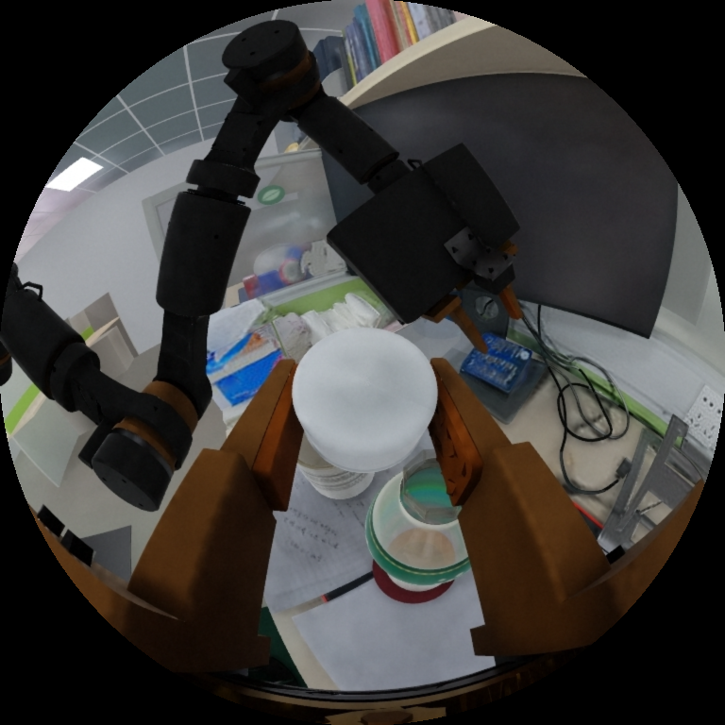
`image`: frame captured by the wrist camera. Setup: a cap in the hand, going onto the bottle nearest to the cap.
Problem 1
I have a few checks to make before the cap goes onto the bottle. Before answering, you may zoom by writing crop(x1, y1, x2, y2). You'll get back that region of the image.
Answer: crop(230, 290, 510, 570)
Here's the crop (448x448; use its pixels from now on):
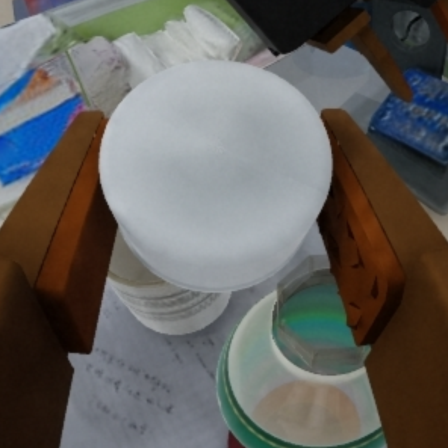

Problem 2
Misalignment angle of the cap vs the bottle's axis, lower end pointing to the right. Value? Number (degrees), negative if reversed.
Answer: -10

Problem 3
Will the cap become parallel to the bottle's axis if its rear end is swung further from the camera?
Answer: yes

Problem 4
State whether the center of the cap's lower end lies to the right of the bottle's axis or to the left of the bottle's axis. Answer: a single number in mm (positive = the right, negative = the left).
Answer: -20.2

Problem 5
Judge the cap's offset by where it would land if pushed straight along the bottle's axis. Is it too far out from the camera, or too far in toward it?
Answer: Too far out from the camera, 4.5 mm.
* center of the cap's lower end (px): [214, 196]
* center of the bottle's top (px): [335, 301]
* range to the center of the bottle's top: 8.3 cm
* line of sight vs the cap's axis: 22°
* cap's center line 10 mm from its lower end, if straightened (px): [203, 147]
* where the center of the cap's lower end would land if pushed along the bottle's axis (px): [235, 287]
